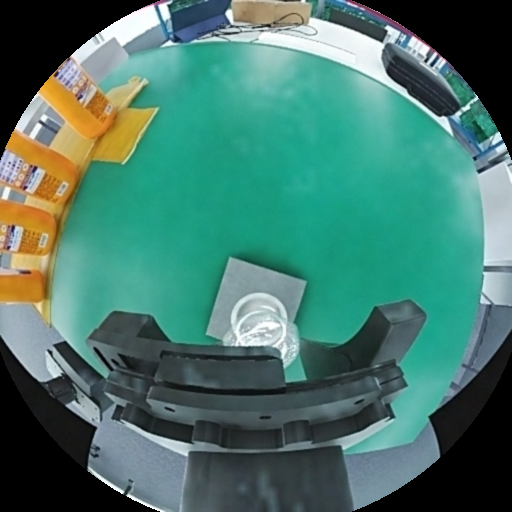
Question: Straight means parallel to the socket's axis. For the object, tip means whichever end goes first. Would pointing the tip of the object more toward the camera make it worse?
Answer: Yes
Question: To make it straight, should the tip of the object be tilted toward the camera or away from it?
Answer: The tip should be tilted 17° away from the camera.
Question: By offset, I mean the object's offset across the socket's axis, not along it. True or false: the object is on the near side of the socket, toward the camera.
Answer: False
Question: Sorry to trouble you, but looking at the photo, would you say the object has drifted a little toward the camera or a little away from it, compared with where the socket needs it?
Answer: away
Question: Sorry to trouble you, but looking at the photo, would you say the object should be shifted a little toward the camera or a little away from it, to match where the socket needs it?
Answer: toward
